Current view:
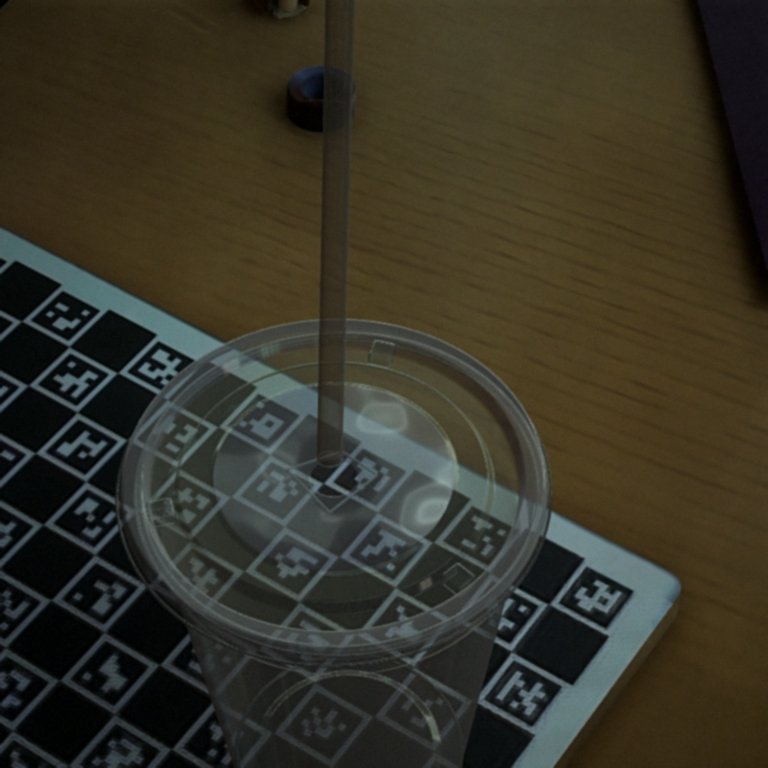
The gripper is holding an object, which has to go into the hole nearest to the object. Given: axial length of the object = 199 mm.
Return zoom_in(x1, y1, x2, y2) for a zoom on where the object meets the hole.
zoom_in(200, 340, 400, 540)
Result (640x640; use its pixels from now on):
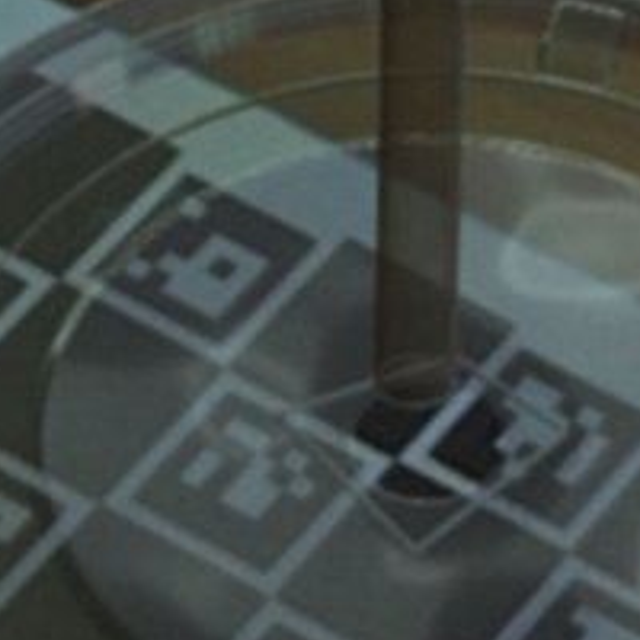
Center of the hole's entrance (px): x=412, y=445
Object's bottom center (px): x=414, y=383
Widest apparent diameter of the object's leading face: 84 px
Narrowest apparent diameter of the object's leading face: 51 px
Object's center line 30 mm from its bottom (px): x=422, y=41
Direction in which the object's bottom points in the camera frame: [-0.03, 0.81, 0.59]
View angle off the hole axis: 40 deg
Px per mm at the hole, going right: 13.8
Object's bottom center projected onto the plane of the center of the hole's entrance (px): x=415, y=450
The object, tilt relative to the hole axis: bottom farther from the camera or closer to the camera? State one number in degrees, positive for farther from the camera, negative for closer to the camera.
-12
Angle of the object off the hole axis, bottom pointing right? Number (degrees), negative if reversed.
-2
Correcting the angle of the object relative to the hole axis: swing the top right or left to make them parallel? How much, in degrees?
Left, 2 deg
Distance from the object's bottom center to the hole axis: 0.5 mm
